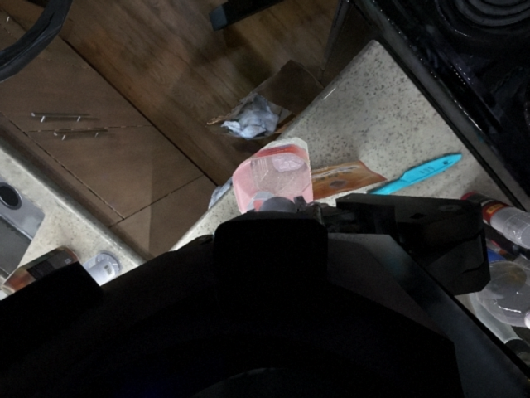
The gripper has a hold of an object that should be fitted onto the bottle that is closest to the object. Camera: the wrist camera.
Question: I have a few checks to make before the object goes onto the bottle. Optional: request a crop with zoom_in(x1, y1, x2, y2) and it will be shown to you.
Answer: zoom_in(240, 160, 340, 260)
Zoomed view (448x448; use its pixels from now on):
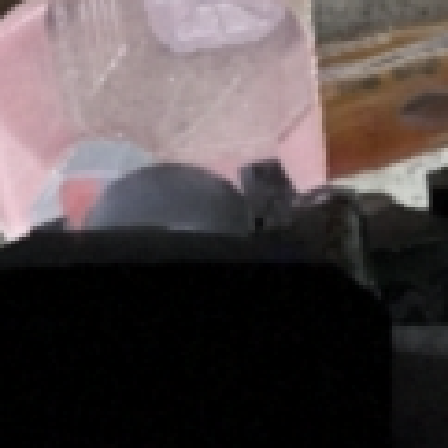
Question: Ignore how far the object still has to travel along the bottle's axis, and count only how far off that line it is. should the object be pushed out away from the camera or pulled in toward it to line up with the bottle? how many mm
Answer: pushed out away from the camera, 10.2 mm
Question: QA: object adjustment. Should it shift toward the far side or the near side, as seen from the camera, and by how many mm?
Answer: Far side, 10.2 mm
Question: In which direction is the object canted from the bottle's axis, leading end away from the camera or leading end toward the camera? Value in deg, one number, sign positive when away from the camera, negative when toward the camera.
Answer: 3
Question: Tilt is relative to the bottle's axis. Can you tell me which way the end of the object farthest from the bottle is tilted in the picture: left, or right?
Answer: Right
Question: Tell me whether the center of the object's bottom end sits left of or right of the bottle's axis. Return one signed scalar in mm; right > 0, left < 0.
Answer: 14.3
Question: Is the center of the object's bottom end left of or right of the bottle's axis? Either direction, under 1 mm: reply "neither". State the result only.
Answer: Right
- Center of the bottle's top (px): (94, 232)
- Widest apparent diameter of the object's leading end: 186 px
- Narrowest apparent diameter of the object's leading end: 168 px
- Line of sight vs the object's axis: 24°
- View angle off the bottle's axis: 26°
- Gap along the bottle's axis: 16.9 mm
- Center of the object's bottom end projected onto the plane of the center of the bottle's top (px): (180, 213)
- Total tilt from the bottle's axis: 9°
